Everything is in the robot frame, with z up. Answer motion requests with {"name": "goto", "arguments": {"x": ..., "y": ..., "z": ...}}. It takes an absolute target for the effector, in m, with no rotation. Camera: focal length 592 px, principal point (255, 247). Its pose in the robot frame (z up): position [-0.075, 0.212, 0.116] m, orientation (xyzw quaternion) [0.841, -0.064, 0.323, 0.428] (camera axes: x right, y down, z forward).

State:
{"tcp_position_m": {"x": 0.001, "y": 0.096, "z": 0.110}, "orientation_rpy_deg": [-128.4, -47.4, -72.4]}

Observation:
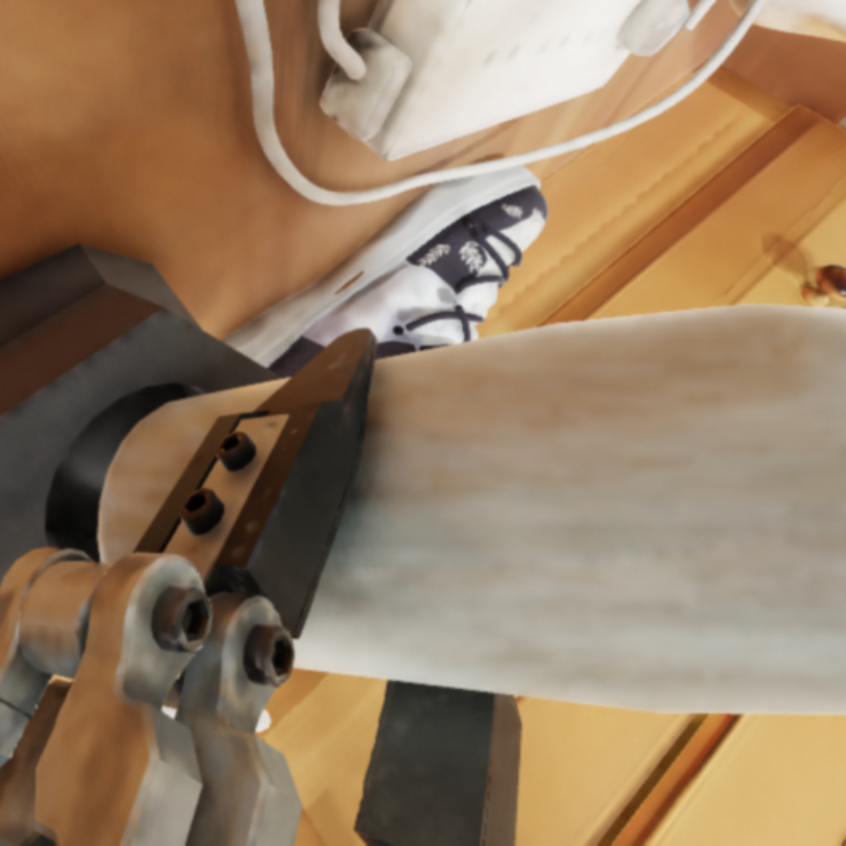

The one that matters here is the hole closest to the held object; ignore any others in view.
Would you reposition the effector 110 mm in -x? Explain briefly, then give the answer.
Now at {"x": 0.001, "y": 0.096, "z": 0.110}
Move by {"x": -0.110, "y": 0.000, "z": 0.000}
x: 0.001 - 0.110 = -0.109
y: 0.096 + 0.000 = 0.096
z: 0.110 + 0.000 = 0.110
So: {"name": "goto", "arguments": {"x": -0.109, "y": 0.096, "z": 0.110}}

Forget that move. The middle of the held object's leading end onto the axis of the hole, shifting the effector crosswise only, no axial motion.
{"name": "goto", "arguments": {"x": 0.000, "y": 0.097, "z": 0.110}}
